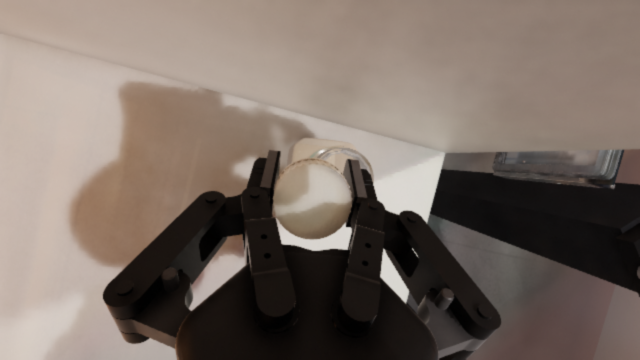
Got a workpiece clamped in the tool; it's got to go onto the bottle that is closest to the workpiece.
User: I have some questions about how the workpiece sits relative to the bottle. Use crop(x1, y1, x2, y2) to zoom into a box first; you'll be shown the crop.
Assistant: crop(230, 80, 430, 280)
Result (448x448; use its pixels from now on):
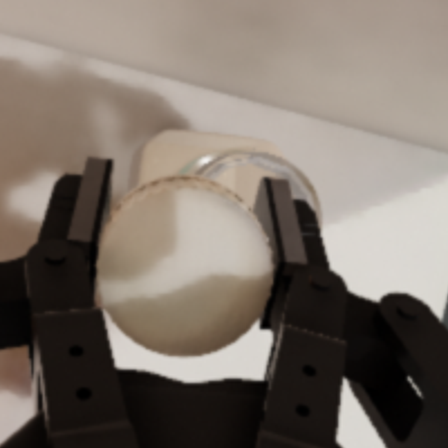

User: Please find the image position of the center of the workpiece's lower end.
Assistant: [182, 255]

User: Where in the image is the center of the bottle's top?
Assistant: [253, 222]

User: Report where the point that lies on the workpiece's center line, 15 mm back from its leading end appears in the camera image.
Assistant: [185, 270]

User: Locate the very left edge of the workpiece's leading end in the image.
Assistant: [98, 256]

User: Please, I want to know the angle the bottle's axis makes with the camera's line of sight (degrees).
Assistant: 13°

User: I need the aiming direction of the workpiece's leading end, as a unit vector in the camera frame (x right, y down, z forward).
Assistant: [-0.07, -0.18, 0.98]

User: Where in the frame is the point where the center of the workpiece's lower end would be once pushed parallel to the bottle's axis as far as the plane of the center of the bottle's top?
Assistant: [176, 249]

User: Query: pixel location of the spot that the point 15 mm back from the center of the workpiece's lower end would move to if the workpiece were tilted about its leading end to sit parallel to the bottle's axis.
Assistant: [189, 263]

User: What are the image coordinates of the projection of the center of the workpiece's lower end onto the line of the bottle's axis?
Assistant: [265, 226]

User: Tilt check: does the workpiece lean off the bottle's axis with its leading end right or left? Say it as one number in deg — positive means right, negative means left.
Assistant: 3

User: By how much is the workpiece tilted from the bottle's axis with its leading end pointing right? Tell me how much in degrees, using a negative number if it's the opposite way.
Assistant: 3

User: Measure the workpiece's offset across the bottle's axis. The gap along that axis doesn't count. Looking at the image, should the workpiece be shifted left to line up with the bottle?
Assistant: No

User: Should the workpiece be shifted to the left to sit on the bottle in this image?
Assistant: No

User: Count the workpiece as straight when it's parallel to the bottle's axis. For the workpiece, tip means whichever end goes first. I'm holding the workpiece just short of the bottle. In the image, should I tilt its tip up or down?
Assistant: Down

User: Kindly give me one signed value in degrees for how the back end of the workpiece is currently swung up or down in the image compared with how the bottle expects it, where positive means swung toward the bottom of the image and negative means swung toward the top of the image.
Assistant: +6°

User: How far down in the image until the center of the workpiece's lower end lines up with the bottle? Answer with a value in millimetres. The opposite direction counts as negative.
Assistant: -7.1
